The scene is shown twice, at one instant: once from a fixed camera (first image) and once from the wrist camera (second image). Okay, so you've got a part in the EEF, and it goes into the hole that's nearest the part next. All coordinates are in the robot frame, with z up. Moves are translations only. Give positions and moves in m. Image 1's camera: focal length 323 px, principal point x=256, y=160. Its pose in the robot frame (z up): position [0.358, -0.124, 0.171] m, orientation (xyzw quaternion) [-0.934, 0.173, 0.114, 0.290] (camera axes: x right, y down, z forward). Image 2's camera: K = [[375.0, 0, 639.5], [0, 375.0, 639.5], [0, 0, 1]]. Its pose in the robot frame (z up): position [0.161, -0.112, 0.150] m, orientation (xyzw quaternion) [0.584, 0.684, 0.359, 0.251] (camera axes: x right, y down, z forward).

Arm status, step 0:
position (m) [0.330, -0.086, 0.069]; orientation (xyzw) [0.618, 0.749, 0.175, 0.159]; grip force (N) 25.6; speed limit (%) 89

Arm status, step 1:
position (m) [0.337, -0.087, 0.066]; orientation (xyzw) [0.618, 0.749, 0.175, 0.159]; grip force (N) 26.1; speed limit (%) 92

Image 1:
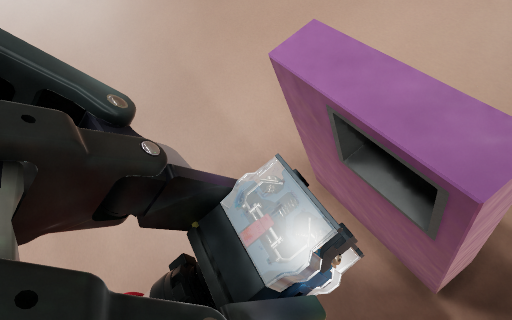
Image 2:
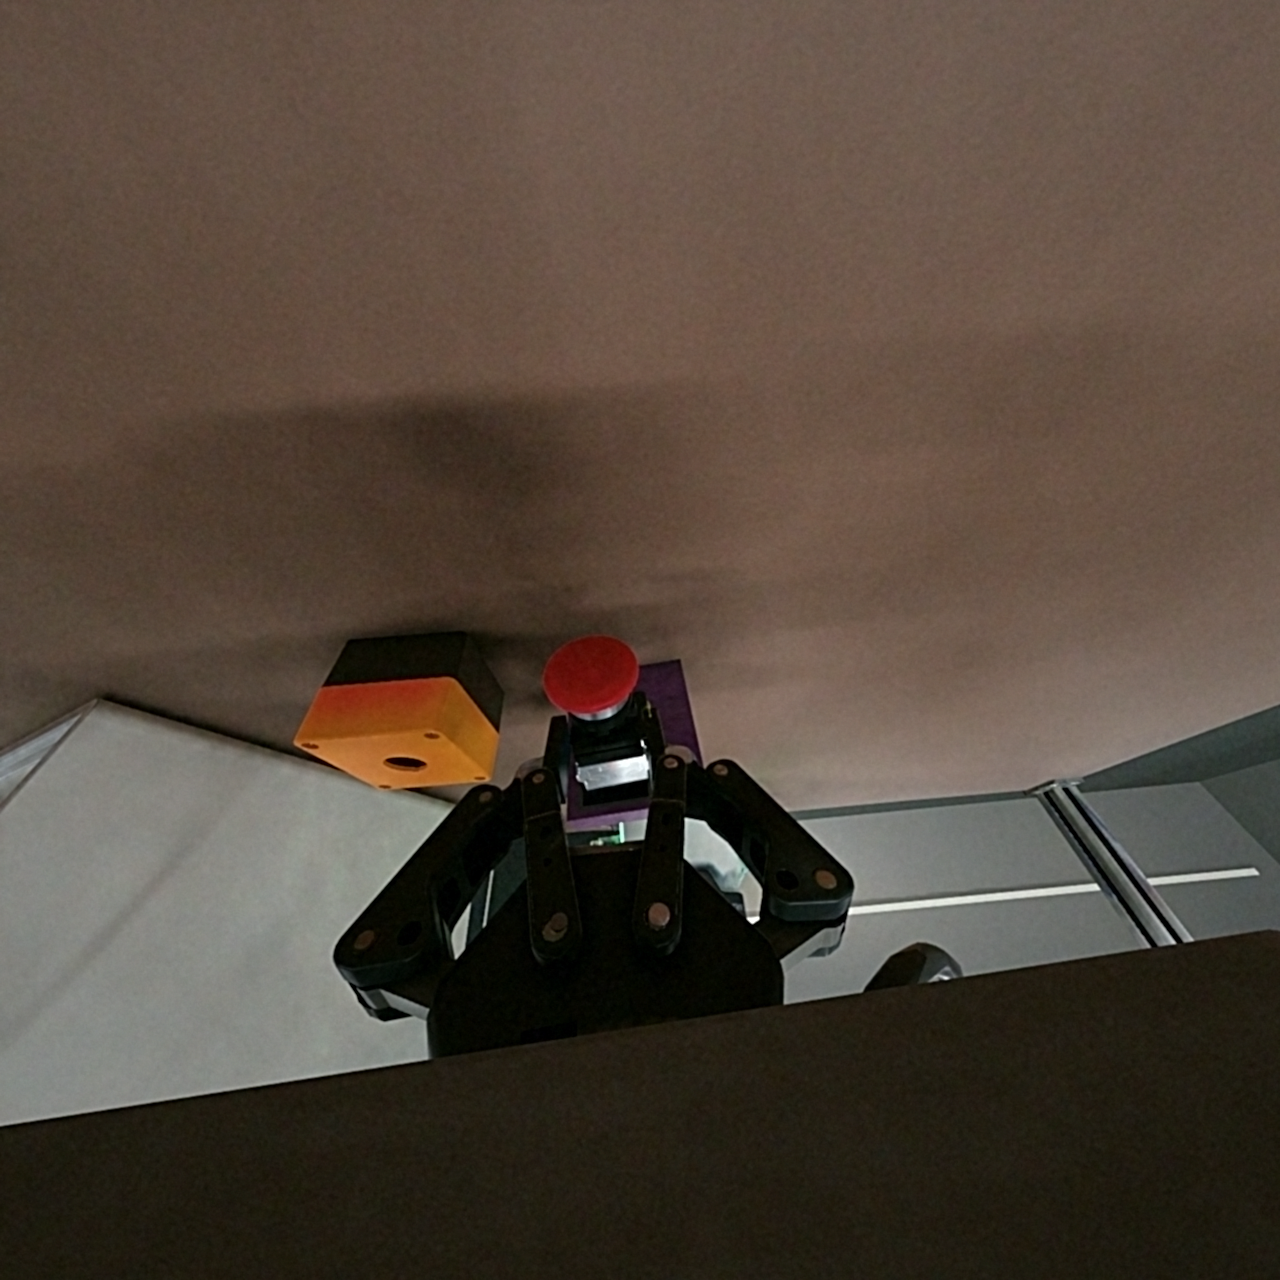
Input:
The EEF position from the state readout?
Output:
[0.337, -0.087, 0.066]
